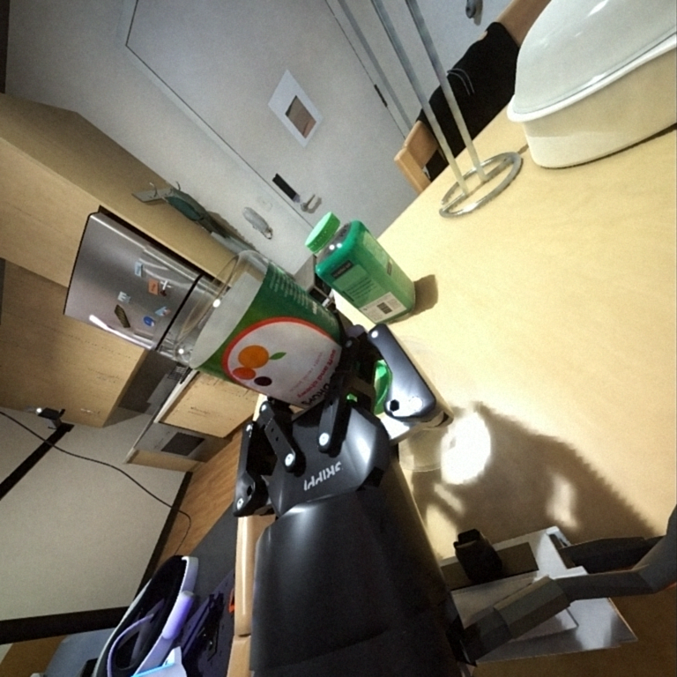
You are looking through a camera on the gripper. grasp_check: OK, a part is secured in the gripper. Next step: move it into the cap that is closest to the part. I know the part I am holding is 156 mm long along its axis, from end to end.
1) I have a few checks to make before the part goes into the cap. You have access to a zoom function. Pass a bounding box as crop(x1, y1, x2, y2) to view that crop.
crop(160, 200, 440, 480)
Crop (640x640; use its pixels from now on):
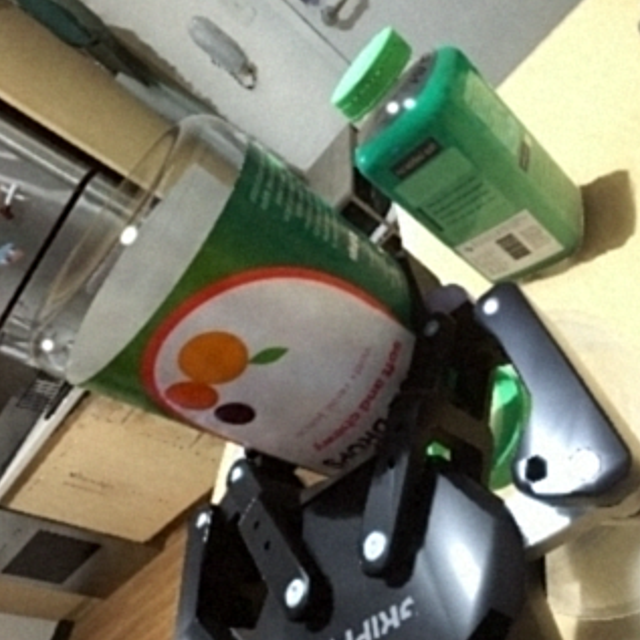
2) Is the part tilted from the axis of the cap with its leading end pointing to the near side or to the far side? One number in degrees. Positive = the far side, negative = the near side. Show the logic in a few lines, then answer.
If it were straight, the part would be seen about 49° from end-on
It's seen about 41° from end-on
Its tail end leans 49 - 41 = 8° to the near side, so its leading end points to the far side
Answer: 8
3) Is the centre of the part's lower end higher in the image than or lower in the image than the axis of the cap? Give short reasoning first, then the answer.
Leading end at [455, 424], cap at [472, 419]
Gap along the axis ≈ 11.4 mm
Pushed straight in, it lands at [471, 433]
Its miss has a component of 12.9 px toward the bottom of the picture
Scale that way ≈ 2.13 px/mm
Offset = 12.9 / 2.13 = 6.1 mm
Answer: lower
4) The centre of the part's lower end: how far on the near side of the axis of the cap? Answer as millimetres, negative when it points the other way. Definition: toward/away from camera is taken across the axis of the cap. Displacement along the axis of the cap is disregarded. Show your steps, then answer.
Leading end at [455, 424], cap at [472, 419]
Gap along the axis ≈ 11.4 mm
Pushed straight in, it lands at [471, 433]
Its miss has a component of 5.6 px to the near side
Scale that way ≈ 1.48 px/mm
Offset = 5.6 / 1.48 = 3.8 mm
Answer: 3.8
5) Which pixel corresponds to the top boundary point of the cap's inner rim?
[500, 369]
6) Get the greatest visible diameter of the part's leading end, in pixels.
112
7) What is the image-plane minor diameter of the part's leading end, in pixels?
85
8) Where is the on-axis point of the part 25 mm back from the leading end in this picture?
[421, 405]
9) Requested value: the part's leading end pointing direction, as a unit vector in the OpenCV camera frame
[0.64, 0.48, 0.61]
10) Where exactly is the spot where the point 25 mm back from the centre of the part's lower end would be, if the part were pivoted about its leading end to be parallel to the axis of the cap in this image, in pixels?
[416, 402]
